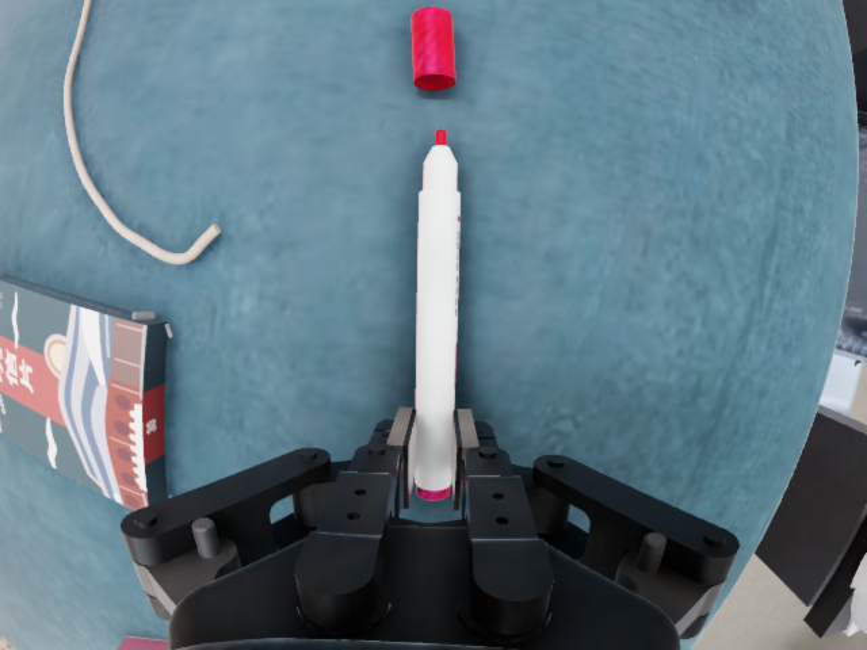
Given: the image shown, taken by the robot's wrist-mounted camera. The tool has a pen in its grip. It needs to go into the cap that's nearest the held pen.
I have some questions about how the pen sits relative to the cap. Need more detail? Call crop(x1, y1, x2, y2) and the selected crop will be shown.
crop(360, 30, 540, 210)
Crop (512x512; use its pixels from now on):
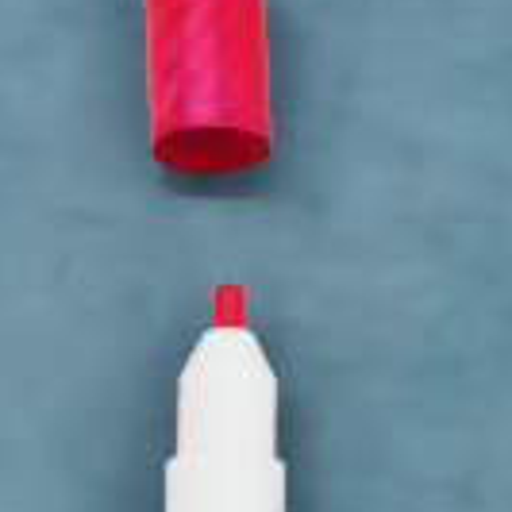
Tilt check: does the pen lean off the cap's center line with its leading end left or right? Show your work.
Leading end at (229,283)
20 mm back along its center line: (226,432)
If it were straight, that would be at (236,433)
The difference has a component of 9.5 px left
At about 8.06 px/mm, that's 9.5 / 8.06 = 1.2 mm
Its rear end leans asin(1.2 / 20) = 3° that way, so its leading end points right
Final answer: Right
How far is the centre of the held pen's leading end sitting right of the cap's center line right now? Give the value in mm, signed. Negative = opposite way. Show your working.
Leading end at (229,283), cap at (211,151)
Gap along the axis ≈ 19.2 mm
Pushed straight in, it lands at (223,150)
Its miss has a component of 12.0 px right
Scale that way ≈ 7.72 px/mm
Offset = 12.0 / 7.72 = 1.6 mm
Final answer: 1.6
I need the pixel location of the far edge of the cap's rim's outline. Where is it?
(212,171)
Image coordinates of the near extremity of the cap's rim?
(210,129)
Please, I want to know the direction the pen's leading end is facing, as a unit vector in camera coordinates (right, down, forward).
[0.02, -0.99, -0.11]
